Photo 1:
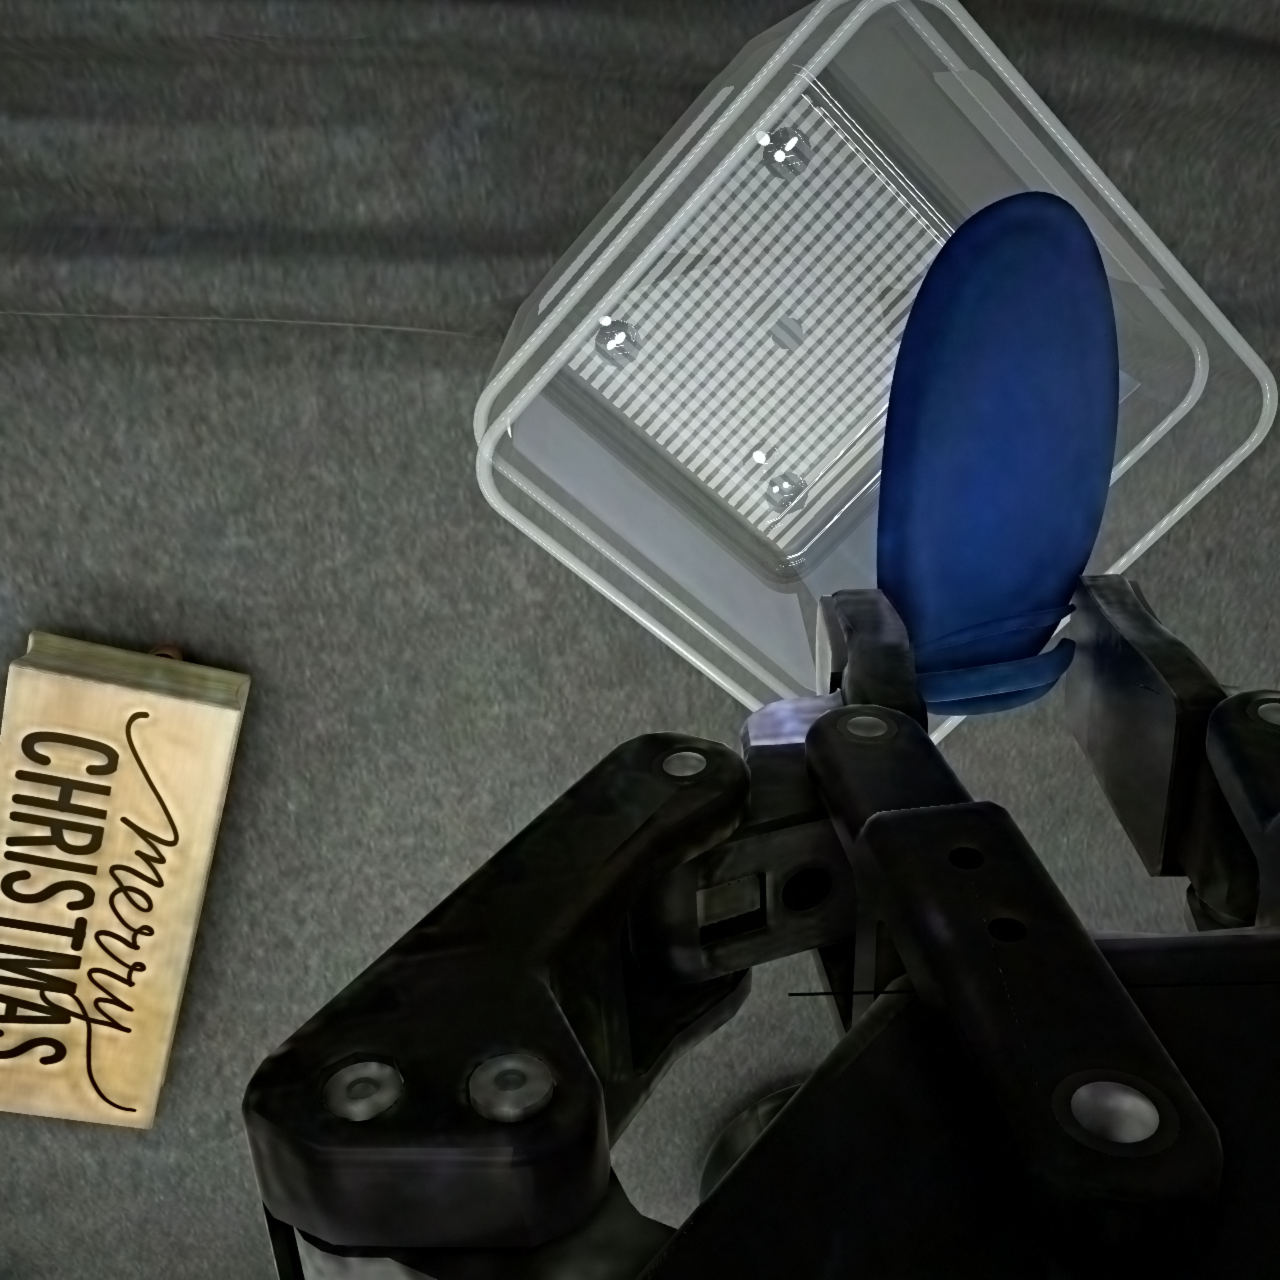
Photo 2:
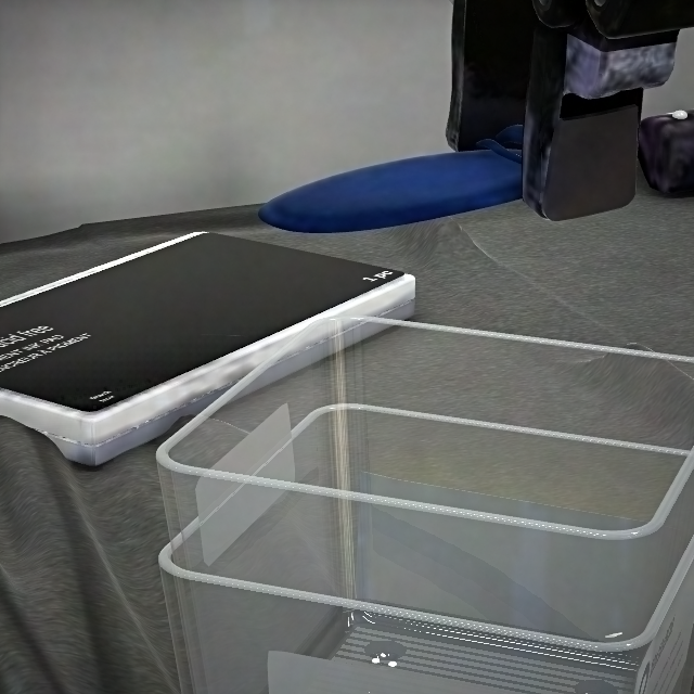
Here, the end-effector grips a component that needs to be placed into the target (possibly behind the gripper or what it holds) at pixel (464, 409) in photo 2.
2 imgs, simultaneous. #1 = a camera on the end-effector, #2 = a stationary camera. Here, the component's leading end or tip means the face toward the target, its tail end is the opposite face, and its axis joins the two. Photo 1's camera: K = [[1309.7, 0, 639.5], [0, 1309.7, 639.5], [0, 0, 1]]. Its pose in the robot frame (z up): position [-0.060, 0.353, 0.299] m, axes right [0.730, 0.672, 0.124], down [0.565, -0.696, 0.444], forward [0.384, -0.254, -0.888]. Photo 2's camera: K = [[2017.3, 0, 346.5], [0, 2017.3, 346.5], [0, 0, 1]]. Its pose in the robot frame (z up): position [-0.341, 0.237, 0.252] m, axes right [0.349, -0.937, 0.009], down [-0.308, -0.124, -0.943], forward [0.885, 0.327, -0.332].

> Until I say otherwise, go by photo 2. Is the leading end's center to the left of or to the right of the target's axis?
left
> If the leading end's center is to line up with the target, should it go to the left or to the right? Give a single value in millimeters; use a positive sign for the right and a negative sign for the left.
9.9
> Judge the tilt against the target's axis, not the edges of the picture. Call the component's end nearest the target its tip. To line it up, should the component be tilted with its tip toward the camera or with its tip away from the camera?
Tilt it 10° with its tip toward the camera.
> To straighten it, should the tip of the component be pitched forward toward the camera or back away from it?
The tip should be pitched forward toward the camera.
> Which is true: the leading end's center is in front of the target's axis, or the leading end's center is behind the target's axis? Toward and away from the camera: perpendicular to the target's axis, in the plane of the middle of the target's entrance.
in front
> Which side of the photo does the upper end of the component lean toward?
The left.
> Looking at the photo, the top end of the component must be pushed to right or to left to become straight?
right
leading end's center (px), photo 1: (995, 468)
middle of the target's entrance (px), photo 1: (889, 440)
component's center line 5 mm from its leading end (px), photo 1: (1005, 477)
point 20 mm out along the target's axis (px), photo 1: (928, 481)
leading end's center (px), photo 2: (420, 190)
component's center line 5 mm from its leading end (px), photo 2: (419, 166)
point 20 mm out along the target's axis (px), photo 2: (466, 317)
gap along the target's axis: 48.4 mm
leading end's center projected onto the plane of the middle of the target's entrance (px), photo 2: (415, 419)
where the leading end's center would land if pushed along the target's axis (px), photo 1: (883, 368)
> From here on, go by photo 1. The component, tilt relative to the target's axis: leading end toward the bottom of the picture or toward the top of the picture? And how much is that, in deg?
down, 7 deg
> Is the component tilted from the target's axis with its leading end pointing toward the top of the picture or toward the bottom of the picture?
down
